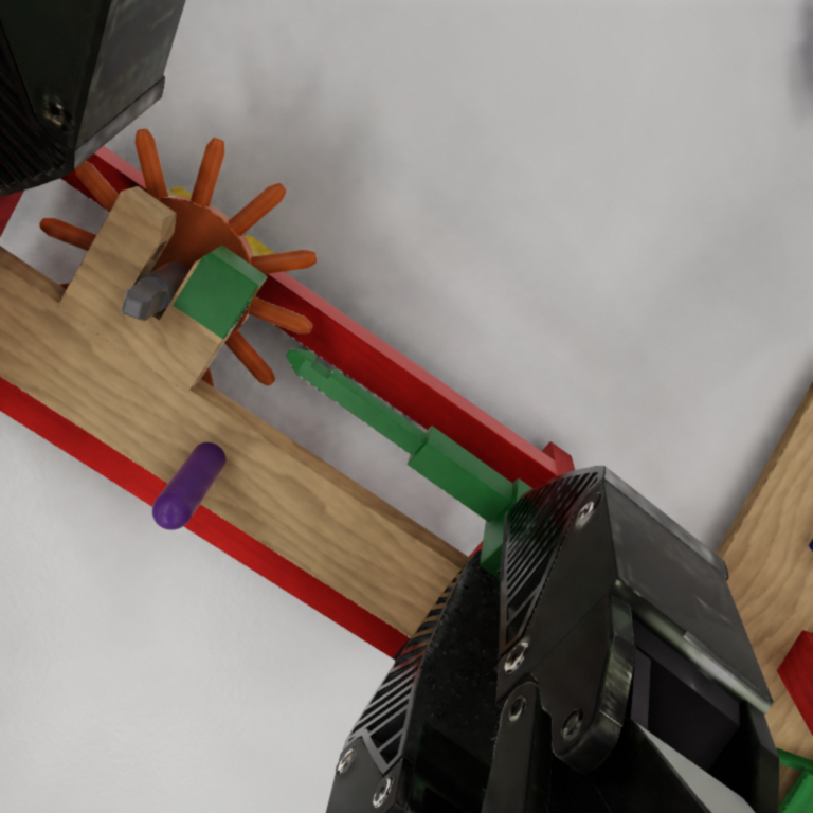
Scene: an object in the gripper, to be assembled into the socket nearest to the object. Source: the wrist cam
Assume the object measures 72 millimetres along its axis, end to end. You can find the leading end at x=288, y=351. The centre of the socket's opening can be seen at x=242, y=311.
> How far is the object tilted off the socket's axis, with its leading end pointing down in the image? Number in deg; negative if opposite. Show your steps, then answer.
Leading end at x=288, y=351
50 mm back along its center line: x=467, y=478
If it were straight, that would be at x=470, y=473
The difference has a component of 6.2 px down in the image
At about 4.33 px/mm, that's 6.2 / 4.33 = 1.4 mm
Its back end leans asin(1.4 / 50) = 2° that way, so its leading end points up in the image
Final answer: -2
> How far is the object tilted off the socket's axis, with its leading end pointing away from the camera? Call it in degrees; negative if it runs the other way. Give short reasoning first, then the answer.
If it were straight, the object would be seen about 91° from end-on
It's seen about 90° from end-on
Its back end leans 91 - 90 = 1° toward the camera, so its leading end points away from the camera
Final answer: 1
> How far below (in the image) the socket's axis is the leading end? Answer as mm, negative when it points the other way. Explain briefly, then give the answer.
Leading end at x=288, y=351, socket at x=242, y=311
Gap along the axis ≈ 13.2 mm
Pushed straight in, it lands at x=237, y=318
Its miss has a component of 8.2 px down in the image
Scale that way ≈ 4.53 px/mm
Offset = 8.2 / 4.53 = 1.8 mm
Final answer: 1.8
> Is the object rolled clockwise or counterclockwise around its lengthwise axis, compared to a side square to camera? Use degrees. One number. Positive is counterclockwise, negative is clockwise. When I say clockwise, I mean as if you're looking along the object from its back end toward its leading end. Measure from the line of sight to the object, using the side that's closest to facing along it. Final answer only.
29
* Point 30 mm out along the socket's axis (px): x=354, y=386
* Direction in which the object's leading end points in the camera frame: [-0.80, -0.58, -0.15]
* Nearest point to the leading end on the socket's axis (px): x=292, y=345
